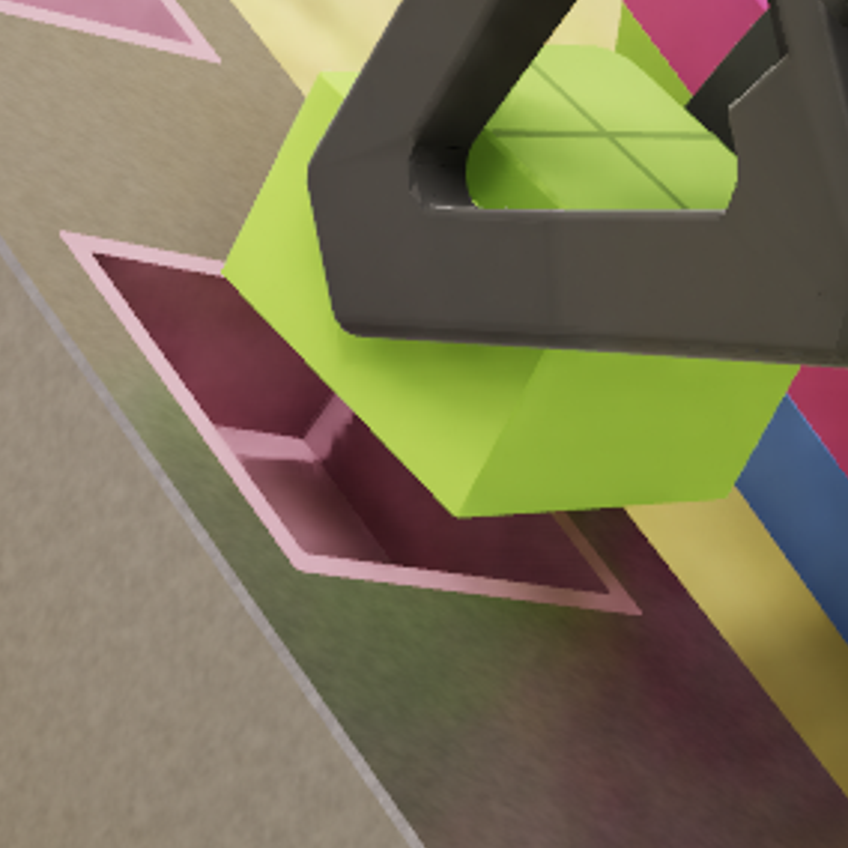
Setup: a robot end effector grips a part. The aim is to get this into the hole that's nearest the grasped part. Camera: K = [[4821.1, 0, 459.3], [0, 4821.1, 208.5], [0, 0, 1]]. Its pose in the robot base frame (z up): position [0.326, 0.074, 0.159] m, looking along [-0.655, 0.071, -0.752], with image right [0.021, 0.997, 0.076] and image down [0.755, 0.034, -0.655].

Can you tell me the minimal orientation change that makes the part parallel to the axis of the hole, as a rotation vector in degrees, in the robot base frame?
[-8, -1, -3]

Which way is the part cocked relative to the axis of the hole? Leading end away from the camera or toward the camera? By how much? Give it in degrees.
Away, 3°

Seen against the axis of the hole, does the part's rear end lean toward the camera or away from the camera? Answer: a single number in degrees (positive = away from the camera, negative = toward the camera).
-3

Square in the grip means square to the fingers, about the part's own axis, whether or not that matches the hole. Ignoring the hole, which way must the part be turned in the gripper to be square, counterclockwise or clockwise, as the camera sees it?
It must be turned clockwise in the gripper.

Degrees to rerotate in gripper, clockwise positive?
+5°

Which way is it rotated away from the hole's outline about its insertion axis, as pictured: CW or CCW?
CCW

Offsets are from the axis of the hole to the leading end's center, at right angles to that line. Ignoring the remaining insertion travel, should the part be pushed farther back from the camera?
No.

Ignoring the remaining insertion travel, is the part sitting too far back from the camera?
Yes.

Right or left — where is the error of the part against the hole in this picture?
Right

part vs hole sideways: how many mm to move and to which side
6.1 mm, left

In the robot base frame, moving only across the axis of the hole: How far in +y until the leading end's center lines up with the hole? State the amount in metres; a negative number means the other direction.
-0.0069

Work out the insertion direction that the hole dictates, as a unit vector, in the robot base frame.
[0.33, -0.49, -0.81]

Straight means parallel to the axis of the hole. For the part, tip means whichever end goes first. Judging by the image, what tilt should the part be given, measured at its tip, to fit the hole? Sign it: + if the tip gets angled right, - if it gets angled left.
-7°

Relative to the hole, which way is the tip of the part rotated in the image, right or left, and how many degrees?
Right, 7 degrees
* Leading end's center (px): [475, 385]
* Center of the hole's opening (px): [352, 424]
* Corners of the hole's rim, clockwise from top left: [89, 251], [395, 309], [612, 595], [303, 553]
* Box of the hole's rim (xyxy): [89, 251, 612, 595]
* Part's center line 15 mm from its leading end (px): [556, 232]
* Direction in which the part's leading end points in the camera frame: [-0.42, 0.81, 0.40]

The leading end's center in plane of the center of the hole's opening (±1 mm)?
No
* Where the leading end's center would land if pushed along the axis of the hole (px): [434, 441]
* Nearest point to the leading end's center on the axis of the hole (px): [394, 366]
